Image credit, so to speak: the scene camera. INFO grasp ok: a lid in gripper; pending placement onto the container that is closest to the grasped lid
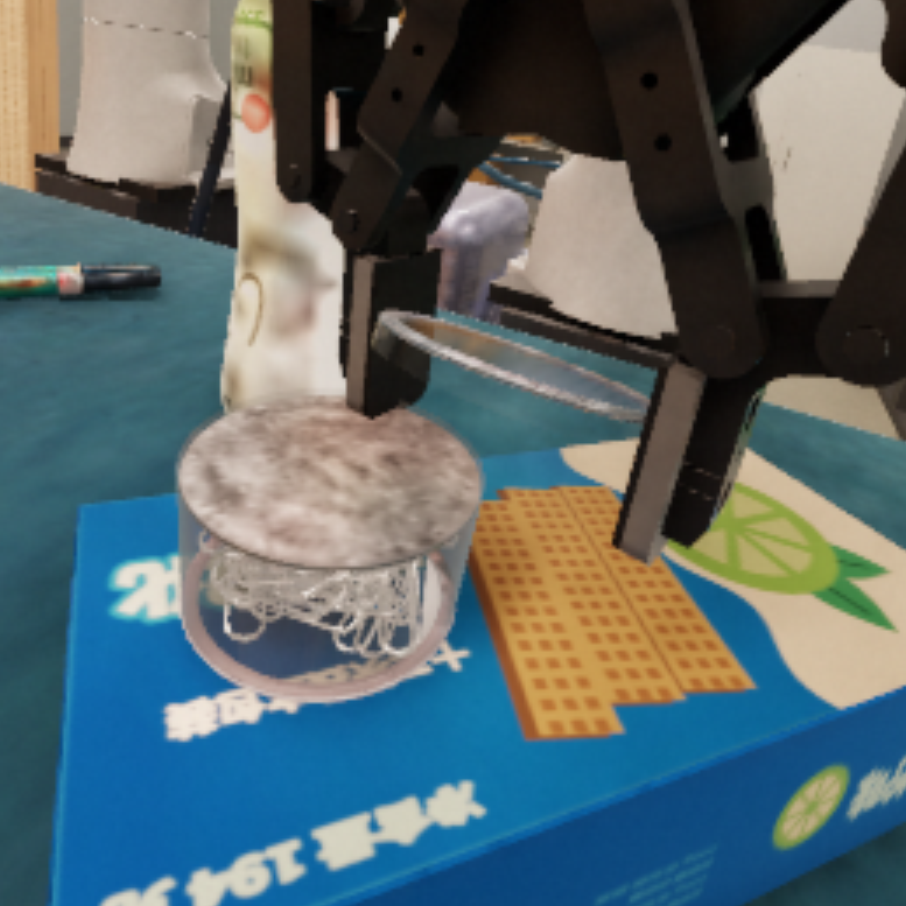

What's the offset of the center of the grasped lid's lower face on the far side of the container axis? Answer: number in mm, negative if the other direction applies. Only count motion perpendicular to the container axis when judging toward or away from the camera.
10.1
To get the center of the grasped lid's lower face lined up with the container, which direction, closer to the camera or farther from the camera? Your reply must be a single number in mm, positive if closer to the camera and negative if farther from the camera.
10.1
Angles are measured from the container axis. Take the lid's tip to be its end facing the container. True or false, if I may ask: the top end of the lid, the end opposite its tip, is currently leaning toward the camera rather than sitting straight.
False
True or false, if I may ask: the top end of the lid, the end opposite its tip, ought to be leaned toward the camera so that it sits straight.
True
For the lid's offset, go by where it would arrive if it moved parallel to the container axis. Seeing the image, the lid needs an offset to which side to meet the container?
The left
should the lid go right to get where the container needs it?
no
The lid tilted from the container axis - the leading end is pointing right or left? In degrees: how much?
Left, 10°
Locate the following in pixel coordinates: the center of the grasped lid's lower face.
(513, 388)
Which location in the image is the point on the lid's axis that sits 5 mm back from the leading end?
(521, 365)
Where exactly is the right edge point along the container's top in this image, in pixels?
(485, 486)
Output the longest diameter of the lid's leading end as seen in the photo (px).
307 px
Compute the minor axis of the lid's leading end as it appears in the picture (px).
47 px
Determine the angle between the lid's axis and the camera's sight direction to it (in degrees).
81°
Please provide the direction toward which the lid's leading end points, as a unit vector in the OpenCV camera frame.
[-0.33, 0.95, 0.03]
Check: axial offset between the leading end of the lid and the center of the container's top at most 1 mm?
No
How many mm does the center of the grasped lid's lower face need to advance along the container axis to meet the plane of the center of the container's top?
16.8 mm
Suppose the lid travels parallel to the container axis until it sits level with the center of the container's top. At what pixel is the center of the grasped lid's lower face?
(499, 461)
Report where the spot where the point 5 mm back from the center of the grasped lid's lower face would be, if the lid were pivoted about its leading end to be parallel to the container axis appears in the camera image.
(517, 366)
